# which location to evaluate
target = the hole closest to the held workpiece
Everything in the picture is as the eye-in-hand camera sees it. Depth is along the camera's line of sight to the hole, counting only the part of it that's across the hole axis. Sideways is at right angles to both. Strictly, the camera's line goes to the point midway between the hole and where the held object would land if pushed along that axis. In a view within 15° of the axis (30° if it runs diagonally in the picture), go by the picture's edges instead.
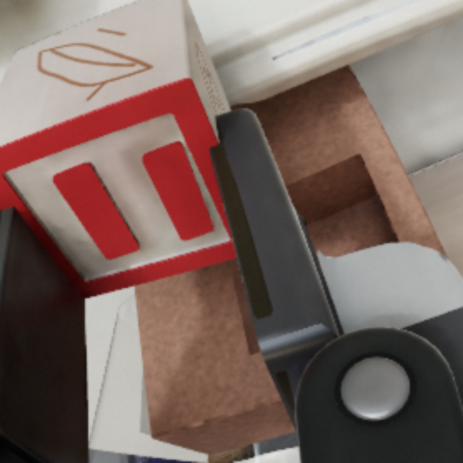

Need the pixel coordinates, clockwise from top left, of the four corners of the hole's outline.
x=219, y=215, x=360, y=153, x=419, y=290, x=249, y=355
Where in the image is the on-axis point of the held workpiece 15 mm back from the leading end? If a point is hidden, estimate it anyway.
x=125, y=141
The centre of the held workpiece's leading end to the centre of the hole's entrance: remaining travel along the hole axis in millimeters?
31.5 mm
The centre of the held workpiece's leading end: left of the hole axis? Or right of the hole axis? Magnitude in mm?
15.4 mm left
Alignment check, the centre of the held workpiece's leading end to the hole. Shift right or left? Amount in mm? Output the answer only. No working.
15.4 mm right
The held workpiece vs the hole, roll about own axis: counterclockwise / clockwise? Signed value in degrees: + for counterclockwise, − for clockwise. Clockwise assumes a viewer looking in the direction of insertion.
-1
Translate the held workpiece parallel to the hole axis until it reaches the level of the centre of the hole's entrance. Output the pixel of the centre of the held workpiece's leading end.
x=240, y=283
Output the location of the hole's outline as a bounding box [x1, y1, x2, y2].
[219, 153, 419, 355]
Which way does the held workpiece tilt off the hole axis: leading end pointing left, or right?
left
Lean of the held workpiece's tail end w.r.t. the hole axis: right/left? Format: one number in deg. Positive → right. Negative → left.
13
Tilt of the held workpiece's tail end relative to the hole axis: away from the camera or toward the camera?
away
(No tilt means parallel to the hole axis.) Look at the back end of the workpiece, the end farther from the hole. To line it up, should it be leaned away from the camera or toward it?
Toward it
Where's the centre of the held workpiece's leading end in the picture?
x=163, y=209
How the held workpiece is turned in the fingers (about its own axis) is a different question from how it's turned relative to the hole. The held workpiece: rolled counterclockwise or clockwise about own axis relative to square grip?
clockwise
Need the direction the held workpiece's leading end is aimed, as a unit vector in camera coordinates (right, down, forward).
[0.33, 0.67, 0.67]
